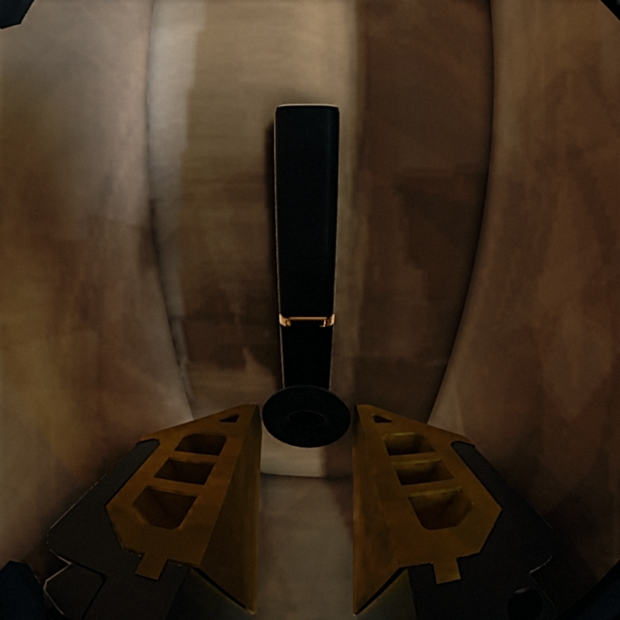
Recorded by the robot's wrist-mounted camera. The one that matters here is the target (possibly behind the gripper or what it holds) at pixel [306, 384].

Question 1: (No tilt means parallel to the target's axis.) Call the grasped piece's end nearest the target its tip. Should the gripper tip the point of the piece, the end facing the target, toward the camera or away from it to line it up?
Away from it
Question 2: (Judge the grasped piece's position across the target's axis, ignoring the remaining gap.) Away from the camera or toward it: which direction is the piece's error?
Away from the camera.
